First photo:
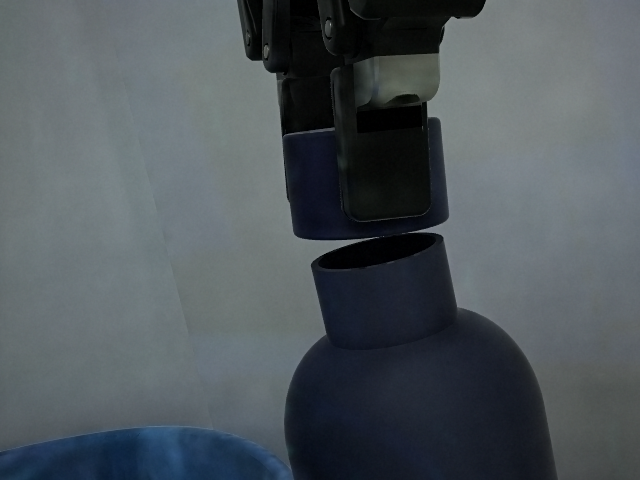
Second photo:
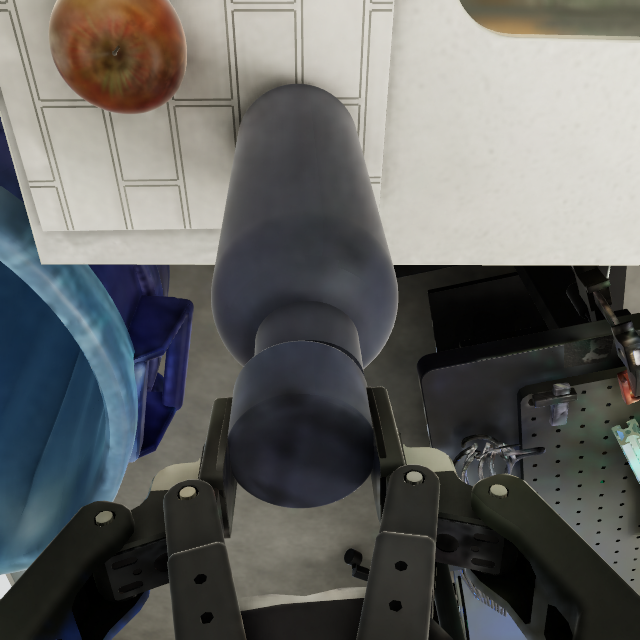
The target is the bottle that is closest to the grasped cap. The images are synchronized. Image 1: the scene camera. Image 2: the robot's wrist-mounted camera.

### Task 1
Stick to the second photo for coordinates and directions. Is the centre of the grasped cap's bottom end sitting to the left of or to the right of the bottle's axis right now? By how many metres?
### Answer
left, 0.0028 m
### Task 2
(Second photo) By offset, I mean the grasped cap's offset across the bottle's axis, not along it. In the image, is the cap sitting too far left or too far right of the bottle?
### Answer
Left
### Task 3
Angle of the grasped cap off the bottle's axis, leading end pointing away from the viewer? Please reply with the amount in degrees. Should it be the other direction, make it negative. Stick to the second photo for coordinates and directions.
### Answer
+6
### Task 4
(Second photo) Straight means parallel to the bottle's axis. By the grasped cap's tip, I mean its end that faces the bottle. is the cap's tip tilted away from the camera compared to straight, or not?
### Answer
yes
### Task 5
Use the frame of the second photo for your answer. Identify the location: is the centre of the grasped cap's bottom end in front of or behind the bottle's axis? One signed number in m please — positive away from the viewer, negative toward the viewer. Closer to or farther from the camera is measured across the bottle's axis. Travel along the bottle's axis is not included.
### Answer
-0.0009
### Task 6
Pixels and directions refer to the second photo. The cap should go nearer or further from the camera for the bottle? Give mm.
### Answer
Further, 0.9 mm.
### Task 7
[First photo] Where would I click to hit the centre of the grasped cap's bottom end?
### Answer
[371, 226]
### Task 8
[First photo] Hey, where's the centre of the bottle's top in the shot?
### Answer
[376, 250]
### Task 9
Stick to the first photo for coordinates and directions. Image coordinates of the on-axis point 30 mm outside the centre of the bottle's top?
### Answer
[353, 141]
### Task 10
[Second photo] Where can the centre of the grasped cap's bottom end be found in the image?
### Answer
[300, 395]
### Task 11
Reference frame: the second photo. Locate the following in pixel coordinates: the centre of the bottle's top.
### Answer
[309, 384]
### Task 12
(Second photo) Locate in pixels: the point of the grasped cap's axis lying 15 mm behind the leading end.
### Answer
[301, 427]
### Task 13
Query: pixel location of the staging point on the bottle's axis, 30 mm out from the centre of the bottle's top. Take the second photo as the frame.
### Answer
[312, 455]
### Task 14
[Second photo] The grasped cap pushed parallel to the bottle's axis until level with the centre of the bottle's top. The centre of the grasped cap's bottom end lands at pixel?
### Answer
[300, 382]
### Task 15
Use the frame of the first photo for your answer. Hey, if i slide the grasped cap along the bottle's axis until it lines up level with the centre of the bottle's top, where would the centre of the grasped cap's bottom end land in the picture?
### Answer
[375, 248]
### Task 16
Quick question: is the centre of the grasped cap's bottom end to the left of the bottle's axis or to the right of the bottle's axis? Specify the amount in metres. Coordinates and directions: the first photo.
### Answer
left, 0.0001 m
